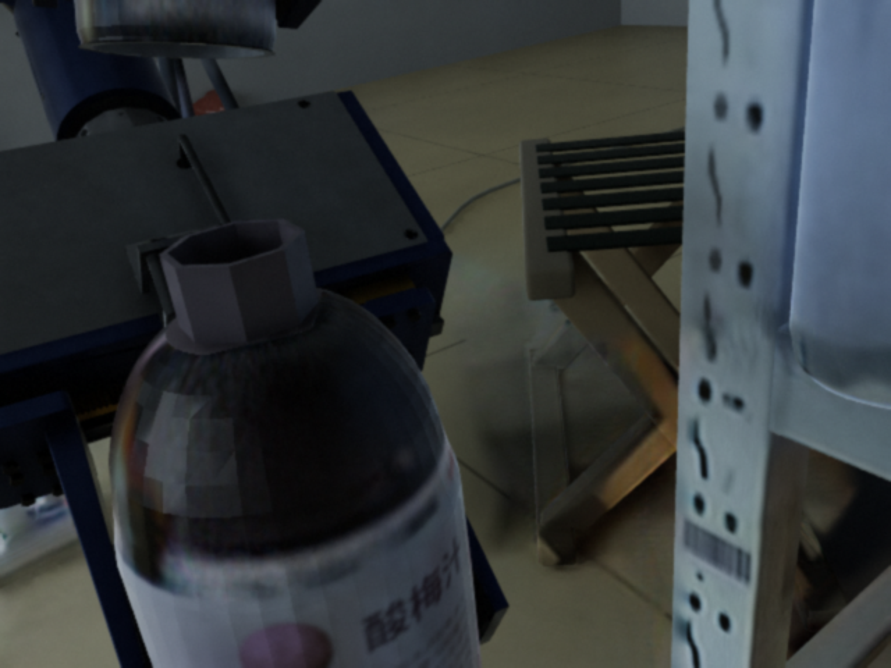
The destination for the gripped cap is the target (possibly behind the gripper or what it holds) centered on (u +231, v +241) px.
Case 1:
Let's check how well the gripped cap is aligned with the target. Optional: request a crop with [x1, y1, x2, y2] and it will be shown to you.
[0, 0, 460, 460]
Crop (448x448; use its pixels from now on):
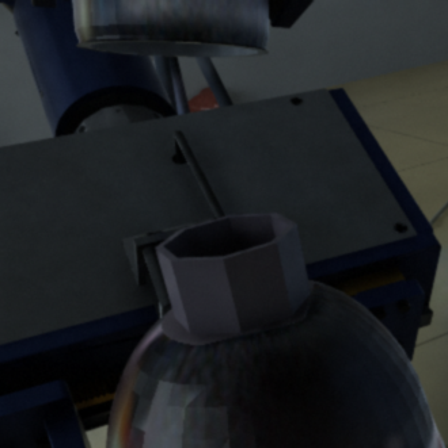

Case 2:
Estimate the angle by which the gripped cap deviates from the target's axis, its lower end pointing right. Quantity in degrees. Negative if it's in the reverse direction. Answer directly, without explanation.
-10

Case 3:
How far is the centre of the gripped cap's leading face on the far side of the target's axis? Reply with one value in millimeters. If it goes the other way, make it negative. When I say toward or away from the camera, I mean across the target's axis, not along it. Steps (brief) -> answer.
Lower end at [175, 49], target at [226, 234]
Gap along the axis ≈ 33.8 mm
Pushed straight on, it lands at [218, 232]
Its miss has a component of 3.6 px to the far side
Scale that way ≈ 1.56 px/mm
Offset = 3.6 / 1.56 = 2.3 mm
Answer: 2.3

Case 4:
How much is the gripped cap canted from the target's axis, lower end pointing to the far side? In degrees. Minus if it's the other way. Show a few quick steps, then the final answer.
If it were straight, the gripped cap would be seen about 85° from end-on
It's seen about 94° from end-on
Its back end leans 94 - 85 = 9° to the far side, so its lower end points to the near side
Answer: -9

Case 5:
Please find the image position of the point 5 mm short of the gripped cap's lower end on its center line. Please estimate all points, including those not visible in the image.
[173, 19]

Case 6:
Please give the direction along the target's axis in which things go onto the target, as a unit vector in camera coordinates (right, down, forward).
[0.11, 0.90, 0.43]

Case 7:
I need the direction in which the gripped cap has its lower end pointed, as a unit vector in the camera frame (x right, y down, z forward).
[-0.01, 0.97, 0.24]
